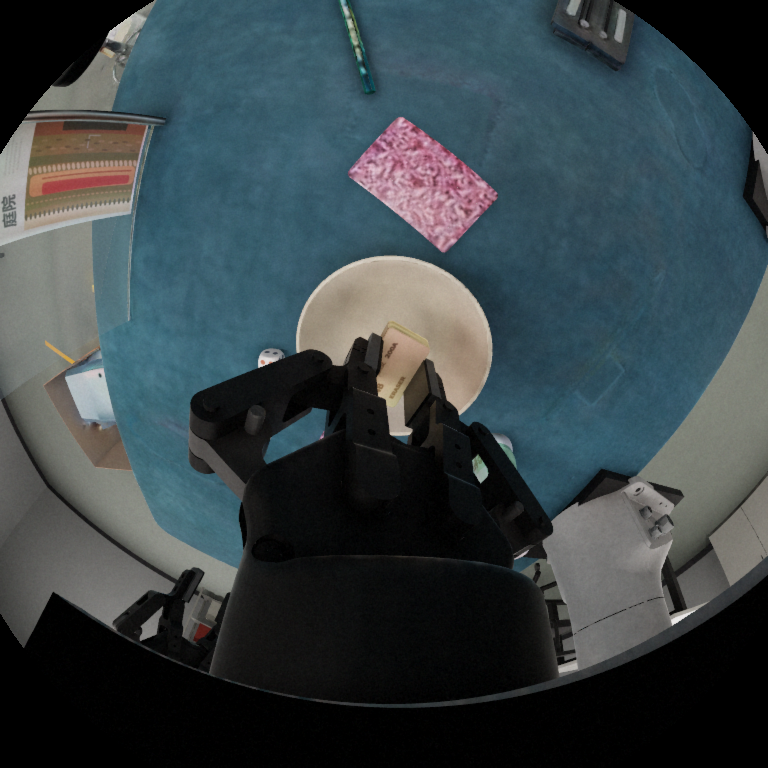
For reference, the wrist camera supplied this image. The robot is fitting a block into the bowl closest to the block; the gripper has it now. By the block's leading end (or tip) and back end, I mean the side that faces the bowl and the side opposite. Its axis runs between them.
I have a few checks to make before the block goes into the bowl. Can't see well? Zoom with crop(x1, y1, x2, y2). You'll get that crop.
crop(190, 190, 540, 540)
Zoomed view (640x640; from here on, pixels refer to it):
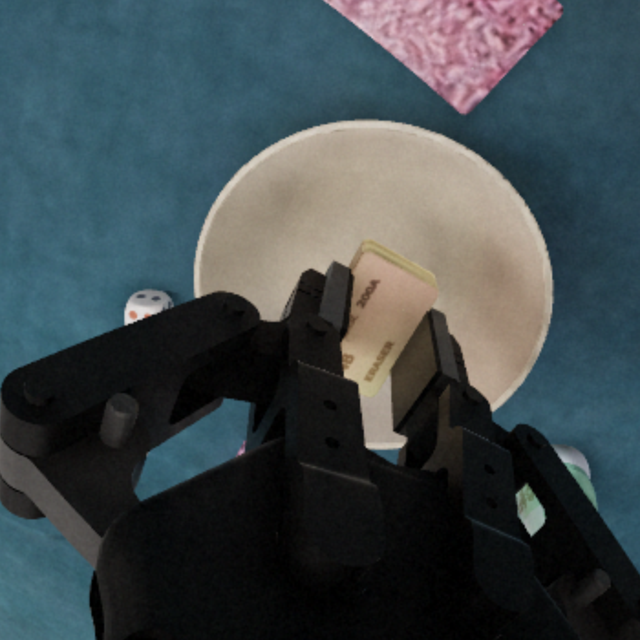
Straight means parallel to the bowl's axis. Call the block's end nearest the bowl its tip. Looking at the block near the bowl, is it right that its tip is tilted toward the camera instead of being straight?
No
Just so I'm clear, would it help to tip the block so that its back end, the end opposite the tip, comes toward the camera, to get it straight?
No
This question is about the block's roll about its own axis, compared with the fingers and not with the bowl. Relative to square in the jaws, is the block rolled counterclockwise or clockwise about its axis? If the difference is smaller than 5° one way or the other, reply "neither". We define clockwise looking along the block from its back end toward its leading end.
neither
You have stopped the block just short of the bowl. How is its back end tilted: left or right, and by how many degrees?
Right, 6°
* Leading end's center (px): (369, 311)
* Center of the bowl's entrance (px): (368, 307)
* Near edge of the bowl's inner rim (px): (407, 133)
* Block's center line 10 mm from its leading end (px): (369, 325)
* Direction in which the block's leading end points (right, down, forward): [0.01, -0.49, 0.87]
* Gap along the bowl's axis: 2.4 mm
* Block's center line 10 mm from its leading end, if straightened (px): (365, 326)
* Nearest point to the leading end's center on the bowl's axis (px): (367, 310)
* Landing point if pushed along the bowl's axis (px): (370, 308)
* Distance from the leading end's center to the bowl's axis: 0.6 mm
